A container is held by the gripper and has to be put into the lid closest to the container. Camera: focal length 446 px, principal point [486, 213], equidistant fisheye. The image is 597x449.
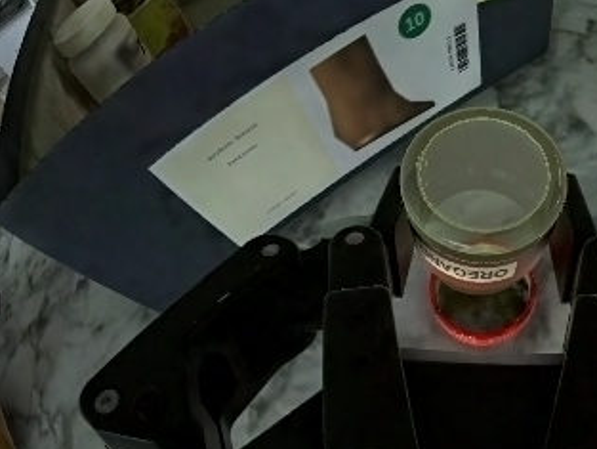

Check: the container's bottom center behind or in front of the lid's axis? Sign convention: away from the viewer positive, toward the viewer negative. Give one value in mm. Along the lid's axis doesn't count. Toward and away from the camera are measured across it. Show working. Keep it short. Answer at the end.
Bottom at [479, 240], lid at [482, 286]
Gap along the axis ≈ 28.0 mm
Pushed straight in, it lands at [482, 268]
Its miss has a component of 17.7 px away from the viewer
Scale that way ≈ 2.3 px/mm
Offset = 17.7 / 2.3 = 7.7 mm
So: 7.7
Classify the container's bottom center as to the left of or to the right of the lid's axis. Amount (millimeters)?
right, 1.1 mm
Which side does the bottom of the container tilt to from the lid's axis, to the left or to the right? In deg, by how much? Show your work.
Bottom at [479, 240]
30 mm back along its center line: [481, 202]
If it were straight, that would be at [474, 197]
The difference has a component of 6.9 px to the right
At about 3.41 px/mm, that's 6.9 / 3.41 = 2.0 mm
Its top leans asin(2.0 / 30) = 4° that way, so its bottom points to the left
So: left, 4°
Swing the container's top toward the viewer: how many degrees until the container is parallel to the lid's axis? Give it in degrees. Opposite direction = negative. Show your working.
If it were straight, the container would be seen about 25° from end-on
It's seen about 22° from end-on
Its top leans 25 - 22 = 3° toward the viewer, so its bottom points away from the viewer
So: -3
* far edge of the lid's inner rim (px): [476, 241]
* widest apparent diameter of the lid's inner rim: 99 px
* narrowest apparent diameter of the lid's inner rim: 93 px
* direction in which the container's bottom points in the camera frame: [-0.04, 0.42, 0.91]
